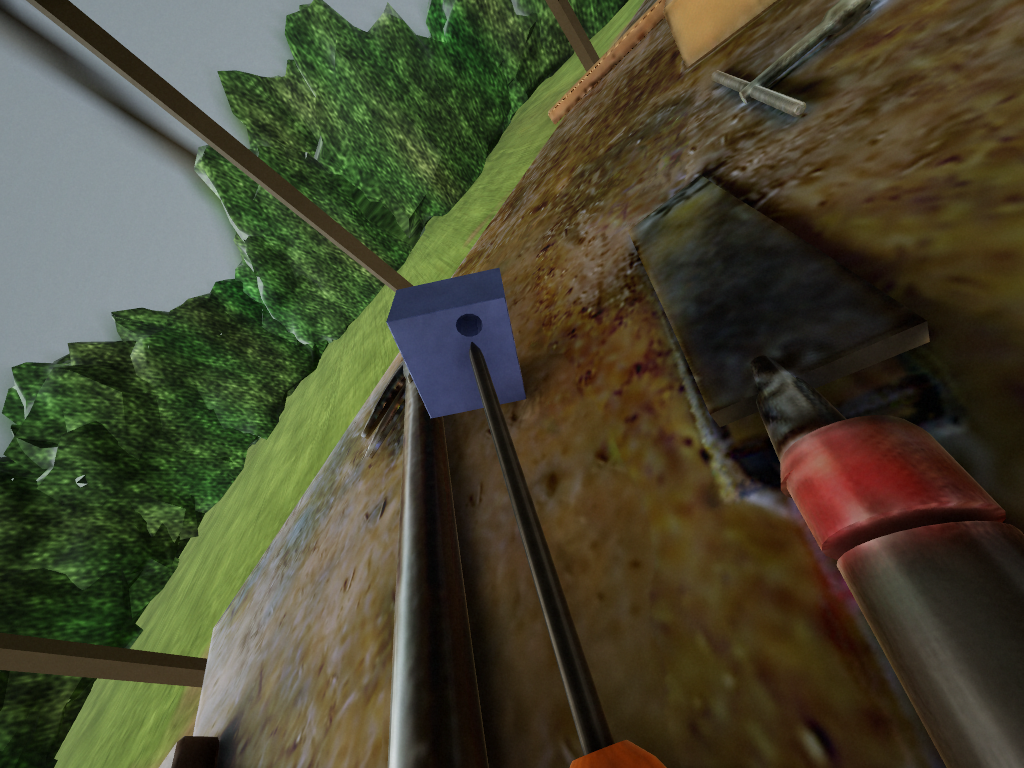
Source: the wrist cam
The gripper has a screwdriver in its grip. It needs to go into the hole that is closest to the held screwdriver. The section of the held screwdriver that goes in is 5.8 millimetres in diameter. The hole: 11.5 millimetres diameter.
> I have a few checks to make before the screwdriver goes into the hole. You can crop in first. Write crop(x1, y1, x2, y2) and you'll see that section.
crop(420, 310, 520, 410)
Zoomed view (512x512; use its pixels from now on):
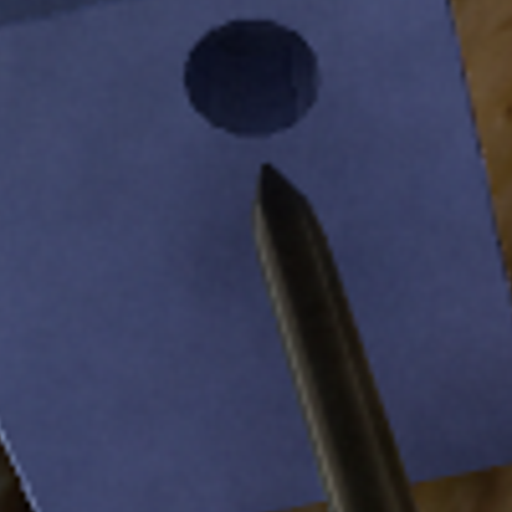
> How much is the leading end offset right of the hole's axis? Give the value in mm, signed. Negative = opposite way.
0.9
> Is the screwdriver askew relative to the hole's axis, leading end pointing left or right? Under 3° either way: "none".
left
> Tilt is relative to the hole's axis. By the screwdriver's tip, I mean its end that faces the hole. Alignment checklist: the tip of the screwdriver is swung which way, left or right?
left
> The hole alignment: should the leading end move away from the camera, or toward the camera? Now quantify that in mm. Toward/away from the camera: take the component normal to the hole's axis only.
toward, 2.9 mm
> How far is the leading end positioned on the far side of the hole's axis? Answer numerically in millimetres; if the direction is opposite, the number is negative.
2.9
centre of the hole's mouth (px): [252, 78]
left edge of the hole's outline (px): [183, 79]
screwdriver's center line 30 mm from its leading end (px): [339, 404]
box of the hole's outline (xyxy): [183, 19, 321, 136]
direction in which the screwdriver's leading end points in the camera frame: [-0.25, -0.64, 0.73]
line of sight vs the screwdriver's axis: 35.1°
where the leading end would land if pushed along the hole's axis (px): [264, 108]
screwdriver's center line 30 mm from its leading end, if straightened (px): [273, 401]
